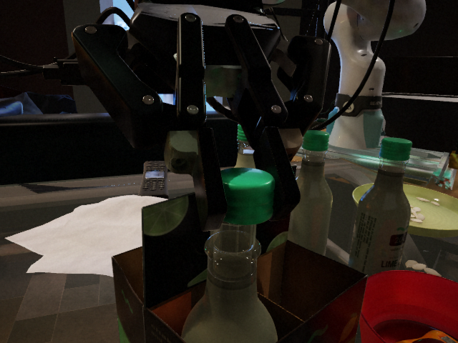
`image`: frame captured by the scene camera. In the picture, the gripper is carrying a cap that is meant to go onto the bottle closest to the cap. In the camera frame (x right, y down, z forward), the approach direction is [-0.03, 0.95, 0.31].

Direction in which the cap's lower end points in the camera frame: [-0.03, 0.95, 0.30]
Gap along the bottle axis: 2.4 mm
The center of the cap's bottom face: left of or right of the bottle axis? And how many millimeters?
Right, 3.6 mm
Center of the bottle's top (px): (233, 215)
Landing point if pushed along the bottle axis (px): (242, 217)
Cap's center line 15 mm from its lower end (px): (244, 179)
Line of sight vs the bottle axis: 64.2°
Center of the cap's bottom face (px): (242, 212)
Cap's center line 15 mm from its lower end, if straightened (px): (244, 179)
